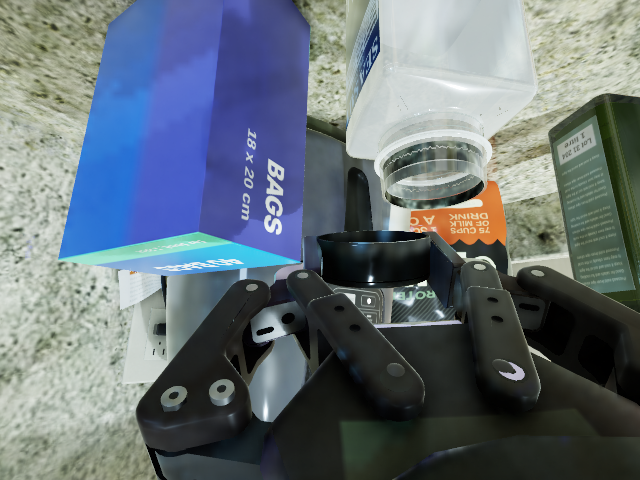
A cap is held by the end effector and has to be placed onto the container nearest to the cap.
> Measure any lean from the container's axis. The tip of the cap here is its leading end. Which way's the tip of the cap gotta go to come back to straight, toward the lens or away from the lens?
Away

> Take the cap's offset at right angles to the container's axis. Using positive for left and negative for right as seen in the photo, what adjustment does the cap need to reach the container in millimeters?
-30 mm

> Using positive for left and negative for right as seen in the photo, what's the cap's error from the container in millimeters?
+30 mm

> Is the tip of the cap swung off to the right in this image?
Yes.

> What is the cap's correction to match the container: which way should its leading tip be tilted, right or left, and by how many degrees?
Left, 2 degrees

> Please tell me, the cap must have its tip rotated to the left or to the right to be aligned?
To the left.
